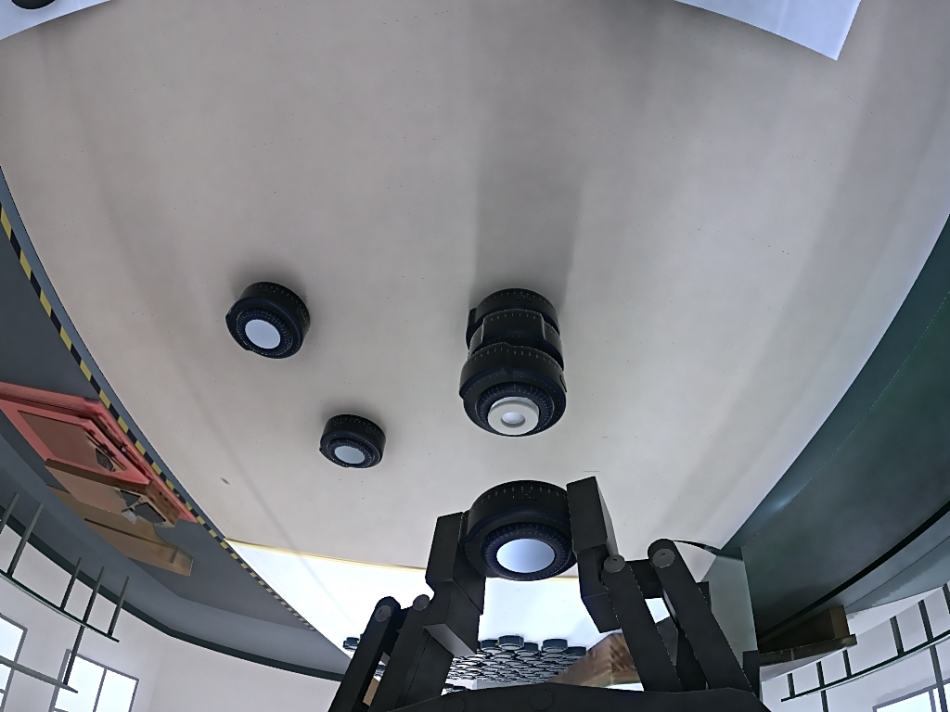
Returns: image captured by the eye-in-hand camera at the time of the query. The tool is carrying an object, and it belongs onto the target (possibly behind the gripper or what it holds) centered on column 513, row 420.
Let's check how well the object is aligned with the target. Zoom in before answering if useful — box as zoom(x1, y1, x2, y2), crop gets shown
zoom(380, 380, 660, 660)
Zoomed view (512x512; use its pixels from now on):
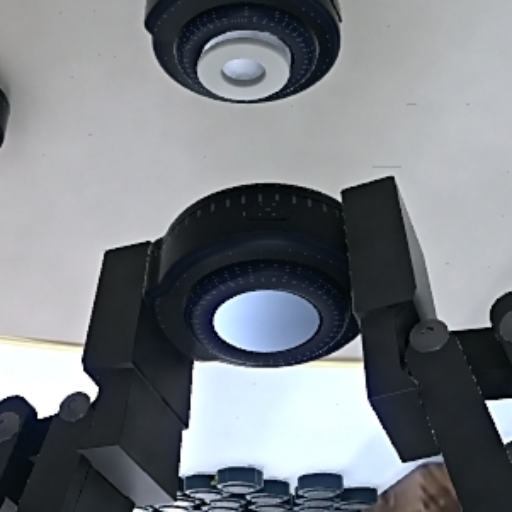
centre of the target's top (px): (243, 74)
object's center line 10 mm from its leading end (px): (260, 311)
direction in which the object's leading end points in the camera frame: [0.08, -0.49, 0.87]
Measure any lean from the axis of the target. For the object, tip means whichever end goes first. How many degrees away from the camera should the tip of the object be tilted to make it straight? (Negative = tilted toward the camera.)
-15°
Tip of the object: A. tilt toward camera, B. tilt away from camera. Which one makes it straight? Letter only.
A
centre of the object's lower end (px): (260, 256)
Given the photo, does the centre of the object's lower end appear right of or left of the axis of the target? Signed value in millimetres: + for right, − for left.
3.0
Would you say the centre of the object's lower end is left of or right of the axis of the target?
right
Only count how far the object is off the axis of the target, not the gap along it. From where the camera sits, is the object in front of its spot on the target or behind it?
behind
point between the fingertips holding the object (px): (263, 270)
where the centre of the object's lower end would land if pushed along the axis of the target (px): (262, 102)
